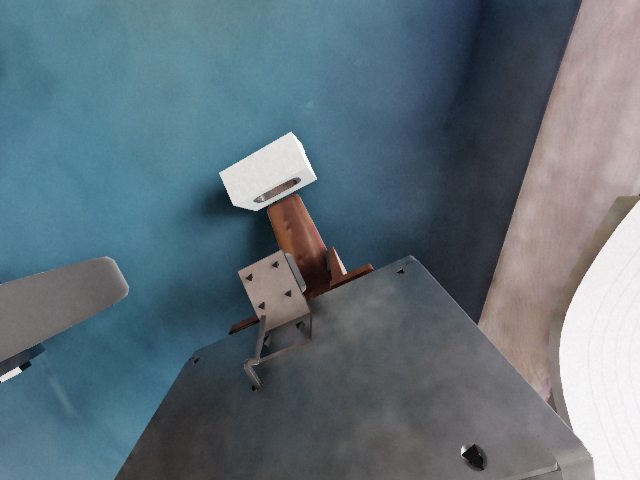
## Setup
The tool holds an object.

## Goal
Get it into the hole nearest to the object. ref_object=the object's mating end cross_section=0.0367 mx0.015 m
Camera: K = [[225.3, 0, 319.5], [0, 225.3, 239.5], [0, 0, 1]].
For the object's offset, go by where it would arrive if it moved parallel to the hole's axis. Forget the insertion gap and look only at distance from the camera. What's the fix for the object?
Move it toward the camera.

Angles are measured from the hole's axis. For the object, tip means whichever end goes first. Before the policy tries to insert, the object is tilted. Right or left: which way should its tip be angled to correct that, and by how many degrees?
Left, 2 degrees

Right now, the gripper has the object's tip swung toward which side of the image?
Right

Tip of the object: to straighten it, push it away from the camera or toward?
Toward

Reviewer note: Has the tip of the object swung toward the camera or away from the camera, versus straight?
The tip has swung 12° away from the camera.
